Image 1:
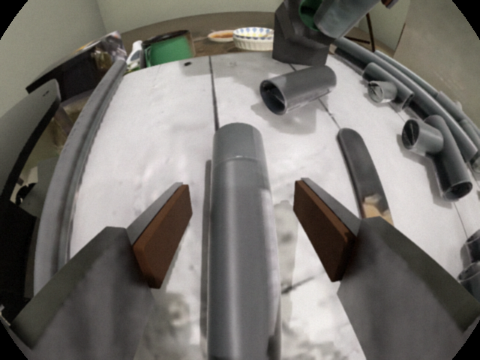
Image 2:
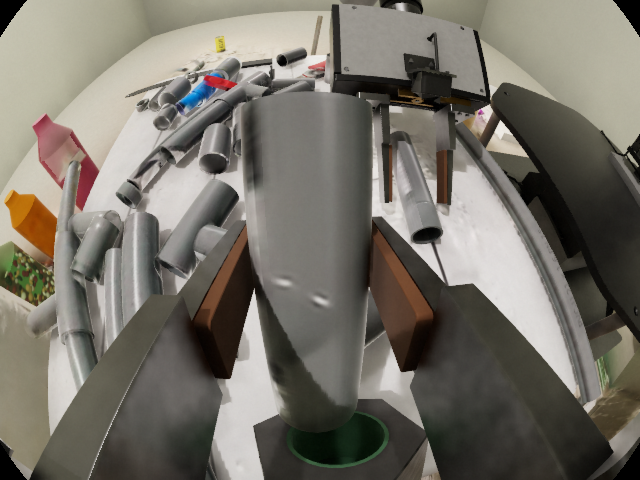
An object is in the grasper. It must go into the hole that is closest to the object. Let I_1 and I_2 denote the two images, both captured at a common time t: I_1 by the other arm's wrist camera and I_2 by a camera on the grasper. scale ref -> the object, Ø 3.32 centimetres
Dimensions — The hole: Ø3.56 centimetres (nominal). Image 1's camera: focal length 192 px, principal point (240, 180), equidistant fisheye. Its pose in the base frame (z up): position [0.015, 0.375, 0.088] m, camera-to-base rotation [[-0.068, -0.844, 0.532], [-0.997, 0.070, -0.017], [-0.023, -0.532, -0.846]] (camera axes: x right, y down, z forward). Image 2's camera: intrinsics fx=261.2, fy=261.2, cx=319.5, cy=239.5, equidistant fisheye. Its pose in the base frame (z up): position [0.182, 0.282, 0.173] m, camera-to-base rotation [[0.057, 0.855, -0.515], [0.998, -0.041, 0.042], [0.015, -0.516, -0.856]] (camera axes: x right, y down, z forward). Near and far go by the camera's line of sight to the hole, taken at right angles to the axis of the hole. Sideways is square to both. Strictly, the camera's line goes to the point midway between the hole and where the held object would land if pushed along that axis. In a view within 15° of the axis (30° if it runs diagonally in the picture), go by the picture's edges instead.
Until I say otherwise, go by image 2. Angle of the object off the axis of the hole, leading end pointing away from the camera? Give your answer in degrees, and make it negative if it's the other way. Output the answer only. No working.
23.1
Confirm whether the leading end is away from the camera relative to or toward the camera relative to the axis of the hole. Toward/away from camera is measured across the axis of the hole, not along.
Away
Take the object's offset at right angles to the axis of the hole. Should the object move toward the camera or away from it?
toward
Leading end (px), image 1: (330, 24)
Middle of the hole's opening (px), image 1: (317, 13)
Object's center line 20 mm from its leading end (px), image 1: (339, 12)
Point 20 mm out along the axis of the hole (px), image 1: (327, 8)
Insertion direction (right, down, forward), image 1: [-0.05, -0.52, 0.85]
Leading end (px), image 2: (316, 399)
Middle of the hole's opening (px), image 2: (337, 434)
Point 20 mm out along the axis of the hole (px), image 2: (336, 392)
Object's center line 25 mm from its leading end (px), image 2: (314, 357)
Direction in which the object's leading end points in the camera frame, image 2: [0.02, 0.95, 0.31]
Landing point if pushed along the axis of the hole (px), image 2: (317, 420)
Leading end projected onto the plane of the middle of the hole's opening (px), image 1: (325, 25)
